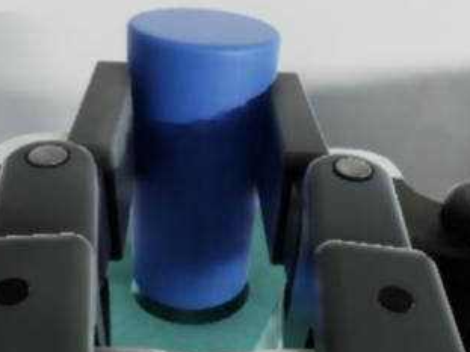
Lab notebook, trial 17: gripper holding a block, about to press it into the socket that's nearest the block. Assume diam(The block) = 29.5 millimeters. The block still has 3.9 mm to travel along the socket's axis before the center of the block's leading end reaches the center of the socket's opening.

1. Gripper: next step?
It's lined up and straight, so slide it straight in.
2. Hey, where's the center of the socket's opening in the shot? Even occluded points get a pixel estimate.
(191, 285)
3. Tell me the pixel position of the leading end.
(190, 272)
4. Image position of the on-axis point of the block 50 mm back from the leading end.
(201, 77)
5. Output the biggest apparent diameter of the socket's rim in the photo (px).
118 px
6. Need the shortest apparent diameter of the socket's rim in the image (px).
73 px
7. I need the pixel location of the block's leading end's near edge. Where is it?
(188, 311)
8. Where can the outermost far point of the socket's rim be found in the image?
(192, 252)
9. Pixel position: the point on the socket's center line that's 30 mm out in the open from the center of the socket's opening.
(194, 182)
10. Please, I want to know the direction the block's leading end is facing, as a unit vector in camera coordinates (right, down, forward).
[-0.08, 0.79, 0.60]
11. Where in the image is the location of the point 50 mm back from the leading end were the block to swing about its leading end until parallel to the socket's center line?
(197, 75)
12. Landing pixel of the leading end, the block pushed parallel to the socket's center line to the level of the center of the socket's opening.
(189, 284)
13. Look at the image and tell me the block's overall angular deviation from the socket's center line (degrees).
2°
